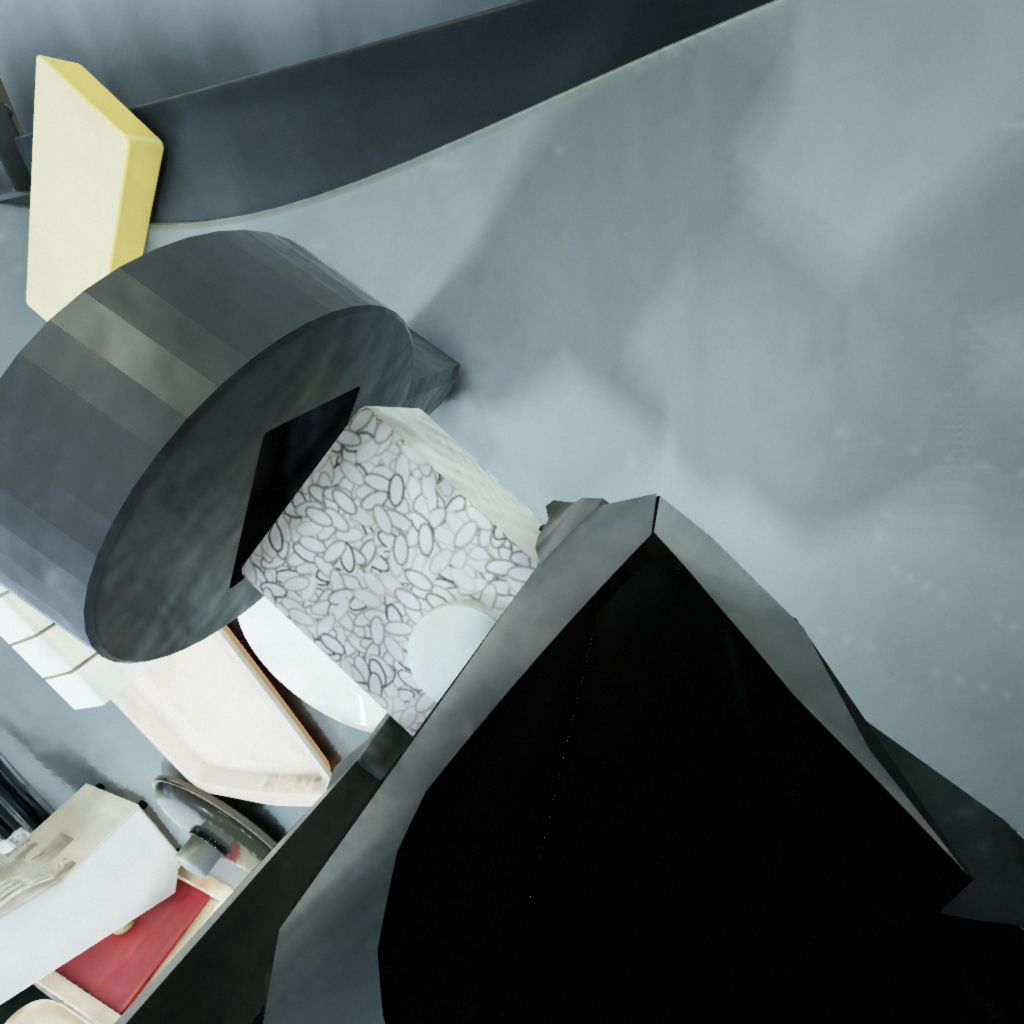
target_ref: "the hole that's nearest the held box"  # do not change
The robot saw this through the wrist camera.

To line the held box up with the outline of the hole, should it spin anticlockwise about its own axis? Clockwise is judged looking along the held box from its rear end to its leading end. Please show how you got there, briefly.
Across its leading end, its midline runs from [277, 555] to [393, 403]
Matched to the hole, that would run from [302, 542] to [370, 408]
So it's rolled about 21° clockwise
=> yes
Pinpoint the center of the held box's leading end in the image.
[332, 483]
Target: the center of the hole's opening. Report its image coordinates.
[293, 490]
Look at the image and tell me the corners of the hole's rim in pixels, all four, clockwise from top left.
[264, 432], [361, 385], [311, 526], [228, 590]
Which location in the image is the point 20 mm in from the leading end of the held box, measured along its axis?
[414, 560]
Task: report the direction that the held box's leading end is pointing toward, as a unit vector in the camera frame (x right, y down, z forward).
[-0.73, -0.68, 0.03]
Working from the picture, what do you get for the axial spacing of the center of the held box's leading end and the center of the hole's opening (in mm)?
4.7
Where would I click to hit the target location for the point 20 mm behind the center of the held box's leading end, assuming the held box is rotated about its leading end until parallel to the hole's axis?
[423, 548]
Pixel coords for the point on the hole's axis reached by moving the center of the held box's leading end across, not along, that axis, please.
[314, 506]
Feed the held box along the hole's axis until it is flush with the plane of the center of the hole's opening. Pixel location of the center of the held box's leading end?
[310, 468]
